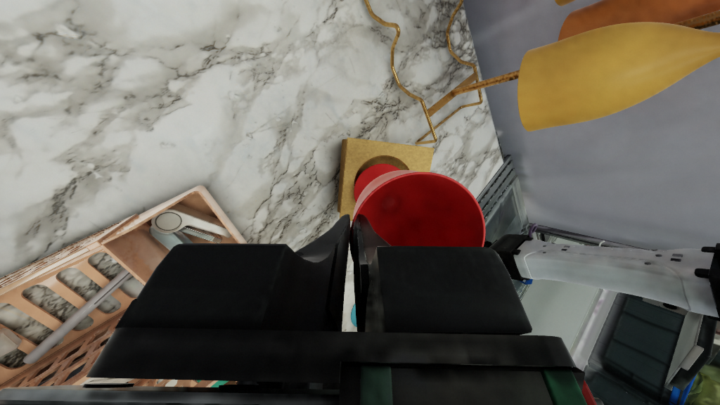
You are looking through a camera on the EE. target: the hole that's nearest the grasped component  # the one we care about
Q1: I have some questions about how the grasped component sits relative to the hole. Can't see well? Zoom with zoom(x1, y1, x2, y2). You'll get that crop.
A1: zoom(320, 120, 450, 250)
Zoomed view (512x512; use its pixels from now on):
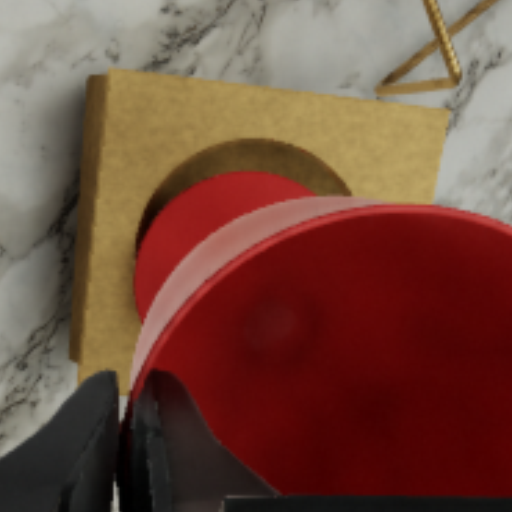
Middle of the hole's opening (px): (251, 257)
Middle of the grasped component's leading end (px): (244, 283)
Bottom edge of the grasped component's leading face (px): (242, 389)
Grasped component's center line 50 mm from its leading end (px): (268, 314)
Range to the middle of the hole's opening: 30.0 cm
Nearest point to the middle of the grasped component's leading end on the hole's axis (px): (252, 259)
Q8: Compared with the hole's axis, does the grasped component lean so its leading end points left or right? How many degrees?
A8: 0°
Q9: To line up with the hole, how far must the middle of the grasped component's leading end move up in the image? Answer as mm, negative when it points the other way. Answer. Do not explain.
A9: +8.3
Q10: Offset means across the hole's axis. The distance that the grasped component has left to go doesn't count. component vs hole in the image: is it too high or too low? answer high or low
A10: low
